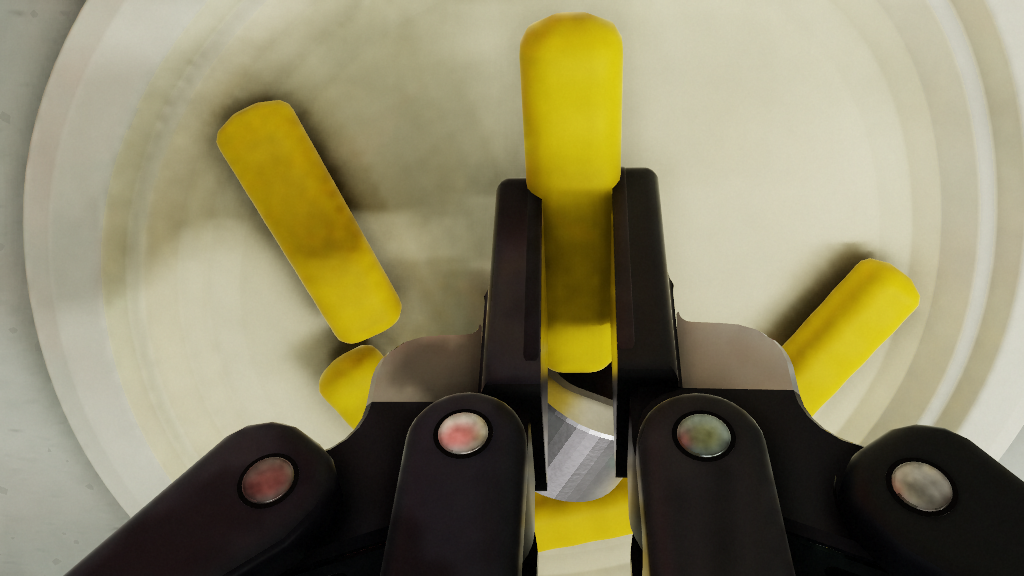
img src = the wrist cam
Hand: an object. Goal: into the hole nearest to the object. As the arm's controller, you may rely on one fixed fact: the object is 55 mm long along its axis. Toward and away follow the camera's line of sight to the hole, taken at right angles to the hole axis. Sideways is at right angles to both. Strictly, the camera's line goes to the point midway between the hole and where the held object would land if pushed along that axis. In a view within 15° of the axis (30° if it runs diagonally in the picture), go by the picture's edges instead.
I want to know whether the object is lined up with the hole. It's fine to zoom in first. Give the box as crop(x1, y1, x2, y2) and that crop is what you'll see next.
crop(430, 20, 860, 450)
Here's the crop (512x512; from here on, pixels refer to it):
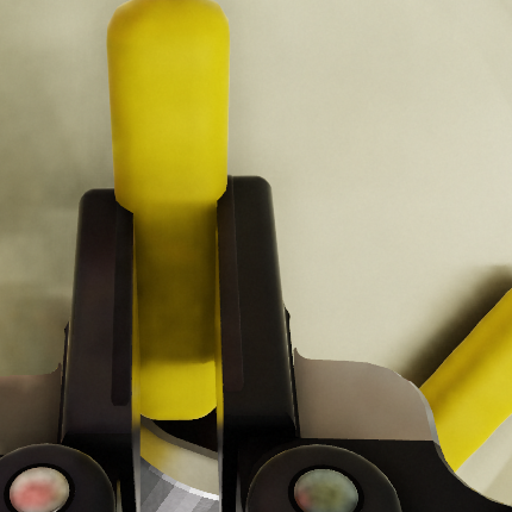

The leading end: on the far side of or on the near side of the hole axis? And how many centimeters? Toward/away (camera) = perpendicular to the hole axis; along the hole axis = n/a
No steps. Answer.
near side, 0.42 cm

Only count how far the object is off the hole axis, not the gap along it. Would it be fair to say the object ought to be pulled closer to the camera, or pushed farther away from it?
pushed

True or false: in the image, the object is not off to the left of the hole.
False

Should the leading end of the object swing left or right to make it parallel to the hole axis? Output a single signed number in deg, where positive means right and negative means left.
-25

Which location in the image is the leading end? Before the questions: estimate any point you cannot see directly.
[174, 407]

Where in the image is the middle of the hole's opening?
[194, 411]

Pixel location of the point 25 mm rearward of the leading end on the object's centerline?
[171, 248]

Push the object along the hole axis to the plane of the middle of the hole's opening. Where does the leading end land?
[168, 415]

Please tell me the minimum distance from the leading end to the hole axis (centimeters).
0.49 cm
